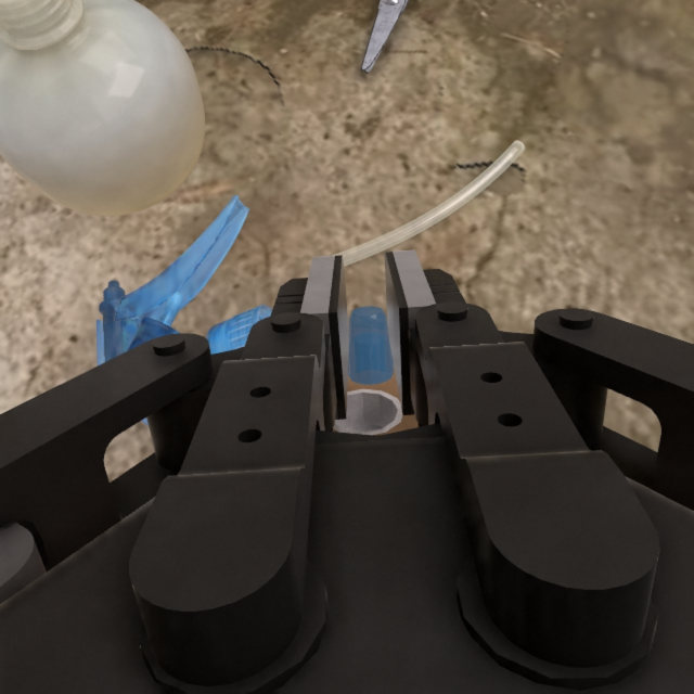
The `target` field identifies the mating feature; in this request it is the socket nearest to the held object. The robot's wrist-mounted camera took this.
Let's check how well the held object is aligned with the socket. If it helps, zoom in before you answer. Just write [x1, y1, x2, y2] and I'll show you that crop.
[290, 290, 470, 470]
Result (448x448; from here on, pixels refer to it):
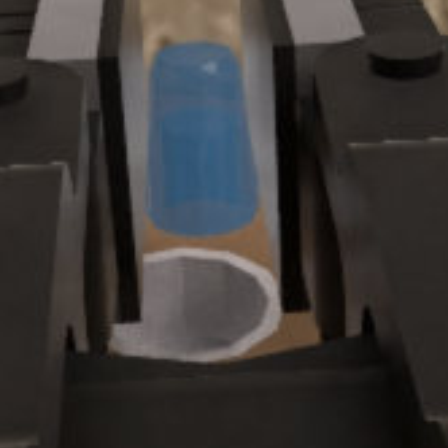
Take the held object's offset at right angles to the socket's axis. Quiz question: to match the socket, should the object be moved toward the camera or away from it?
Toward it
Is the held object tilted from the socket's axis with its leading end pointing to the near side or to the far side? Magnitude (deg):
8° to the near side
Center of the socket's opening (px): [183, 303]
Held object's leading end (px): [202, 215]
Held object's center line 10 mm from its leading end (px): [197, 121]
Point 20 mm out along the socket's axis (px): [175, 131]
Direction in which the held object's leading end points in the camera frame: [0.07, 0.93, 0.36]
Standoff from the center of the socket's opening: 9.3 mm
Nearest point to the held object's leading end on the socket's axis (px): [179, 226]
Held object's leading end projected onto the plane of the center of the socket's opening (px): [205, 291]
